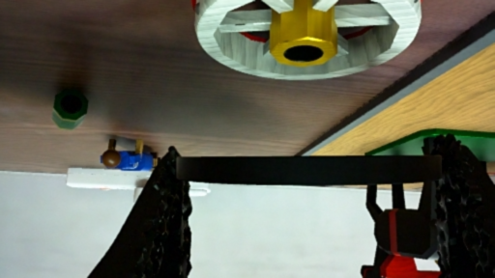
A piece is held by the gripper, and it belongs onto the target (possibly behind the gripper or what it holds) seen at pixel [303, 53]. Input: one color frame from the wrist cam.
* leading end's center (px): (302, 155)
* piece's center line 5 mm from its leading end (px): (303, 173)
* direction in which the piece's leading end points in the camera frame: [-0.01, -1.00, 0.04]
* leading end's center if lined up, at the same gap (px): (302, 154)
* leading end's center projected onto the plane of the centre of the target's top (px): (303, 56)

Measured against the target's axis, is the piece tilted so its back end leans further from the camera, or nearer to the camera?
further

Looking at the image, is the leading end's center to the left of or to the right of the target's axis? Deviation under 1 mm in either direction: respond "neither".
neither

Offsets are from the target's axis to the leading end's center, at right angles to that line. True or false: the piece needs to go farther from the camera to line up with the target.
False

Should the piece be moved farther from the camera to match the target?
No

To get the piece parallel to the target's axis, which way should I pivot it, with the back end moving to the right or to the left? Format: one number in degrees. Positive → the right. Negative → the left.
-0.9

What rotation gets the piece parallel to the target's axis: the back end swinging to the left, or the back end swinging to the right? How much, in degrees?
left, 0.9°
